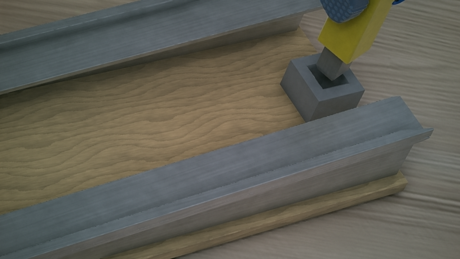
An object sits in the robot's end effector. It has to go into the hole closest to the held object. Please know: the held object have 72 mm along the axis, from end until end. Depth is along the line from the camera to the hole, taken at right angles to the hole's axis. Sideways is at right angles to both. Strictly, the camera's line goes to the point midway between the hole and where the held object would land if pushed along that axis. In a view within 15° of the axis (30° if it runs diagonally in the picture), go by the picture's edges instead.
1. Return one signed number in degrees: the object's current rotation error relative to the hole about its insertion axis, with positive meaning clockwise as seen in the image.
-19

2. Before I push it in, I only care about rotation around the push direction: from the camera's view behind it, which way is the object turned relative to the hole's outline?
Counterclockwise
